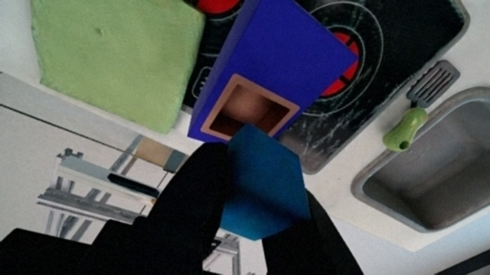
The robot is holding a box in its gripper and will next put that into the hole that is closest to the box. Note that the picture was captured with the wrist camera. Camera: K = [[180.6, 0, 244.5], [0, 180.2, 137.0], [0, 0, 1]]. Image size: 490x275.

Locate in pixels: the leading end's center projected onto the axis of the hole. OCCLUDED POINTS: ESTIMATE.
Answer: [252, 156]

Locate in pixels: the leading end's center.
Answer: [253, 156]

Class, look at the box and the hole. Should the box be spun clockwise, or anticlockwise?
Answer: anticlockwise

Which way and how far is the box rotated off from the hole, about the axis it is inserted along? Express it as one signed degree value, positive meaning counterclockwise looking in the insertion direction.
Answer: -6°

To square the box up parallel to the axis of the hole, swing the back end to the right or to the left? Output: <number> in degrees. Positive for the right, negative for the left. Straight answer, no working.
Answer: 8

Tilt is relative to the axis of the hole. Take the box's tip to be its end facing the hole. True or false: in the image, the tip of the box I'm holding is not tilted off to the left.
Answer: True

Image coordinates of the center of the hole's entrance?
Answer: [248, 119]

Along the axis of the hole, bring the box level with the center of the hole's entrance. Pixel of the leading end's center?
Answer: [249, 120]

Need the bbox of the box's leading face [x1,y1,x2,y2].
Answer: [209, 120, 300, 182]

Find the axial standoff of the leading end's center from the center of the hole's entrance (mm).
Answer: 26

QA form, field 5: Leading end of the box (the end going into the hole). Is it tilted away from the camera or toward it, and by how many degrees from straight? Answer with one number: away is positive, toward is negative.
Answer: 6°

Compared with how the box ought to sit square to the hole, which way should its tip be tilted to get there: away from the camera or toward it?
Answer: Toward it

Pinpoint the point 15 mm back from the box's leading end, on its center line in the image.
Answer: [251, 184]
